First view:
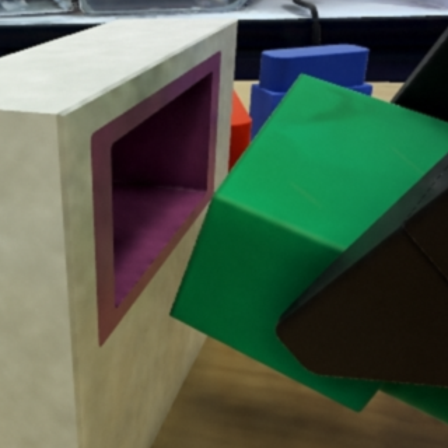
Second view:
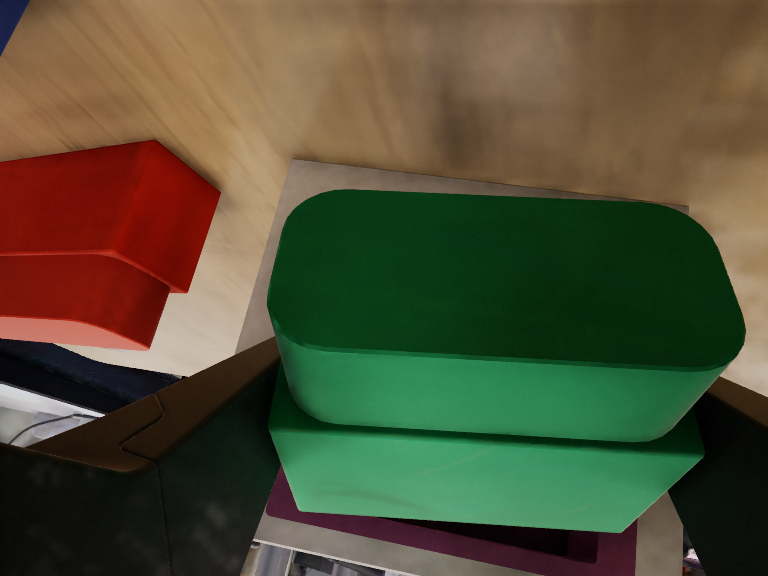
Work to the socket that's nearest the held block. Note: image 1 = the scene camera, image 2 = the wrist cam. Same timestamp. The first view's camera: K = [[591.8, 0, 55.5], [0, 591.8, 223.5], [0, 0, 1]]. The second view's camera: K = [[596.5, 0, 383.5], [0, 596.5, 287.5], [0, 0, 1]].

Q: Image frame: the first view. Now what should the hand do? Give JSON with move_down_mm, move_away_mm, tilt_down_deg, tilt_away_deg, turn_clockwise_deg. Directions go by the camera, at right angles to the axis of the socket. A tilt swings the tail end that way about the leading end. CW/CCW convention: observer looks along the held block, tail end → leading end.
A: {"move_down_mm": -0.2, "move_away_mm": 0.1, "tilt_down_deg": -16, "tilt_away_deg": -5, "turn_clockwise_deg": 8}
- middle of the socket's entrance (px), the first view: (170, 174)
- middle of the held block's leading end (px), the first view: (240, 183)
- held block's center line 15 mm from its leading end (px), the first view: (307, 211)
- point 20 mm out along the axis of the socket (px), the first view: (259, 184)
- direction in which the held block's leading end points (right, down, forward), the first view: [-0.84, -0.42, 0.34]
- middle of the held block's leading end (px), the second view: (457, 445)
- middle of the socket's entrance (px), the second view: (455, 454)
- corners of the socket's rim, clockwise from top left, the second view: (334, 359), (606, 406), (596, 565), (301, 503)
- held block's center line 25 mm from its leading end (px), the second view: (471, 388)
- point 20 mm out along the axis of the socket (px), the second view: (457, 443)
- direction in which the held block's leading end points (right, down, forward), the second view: [0.00, 0.61, 0.79]
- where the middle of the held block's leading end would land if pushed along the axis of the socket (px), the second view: (455, 453)
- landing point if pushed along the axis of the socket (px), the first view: (170, 175)
